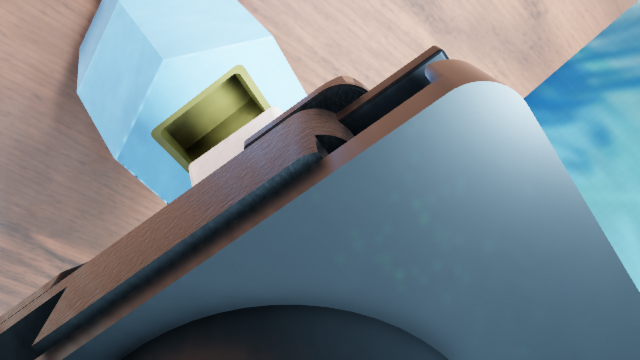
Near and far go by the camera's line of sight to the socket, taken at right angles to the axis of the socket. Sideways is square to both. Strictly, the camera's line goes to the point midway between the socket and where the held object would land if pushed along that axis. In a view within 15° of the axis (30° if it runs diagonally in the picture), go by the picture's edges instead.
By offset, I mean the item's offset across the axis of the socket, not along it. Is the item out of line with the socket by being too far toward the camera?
Yes
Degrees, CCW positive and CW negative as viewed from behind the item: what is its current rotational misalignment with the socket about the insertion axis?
6°
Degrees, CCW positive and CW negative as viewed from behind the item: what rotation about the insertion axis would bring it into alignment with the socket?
-6°
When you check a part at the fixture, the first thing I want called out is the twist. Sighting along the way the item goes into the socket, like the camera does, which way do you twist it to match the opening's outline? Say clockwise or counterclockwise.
clockwise
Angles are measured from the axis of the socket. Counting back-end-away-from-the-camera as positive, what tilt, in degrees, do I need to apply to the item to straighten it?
13 degrees
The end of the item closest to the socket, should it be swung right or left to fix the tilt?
It should be swung left.
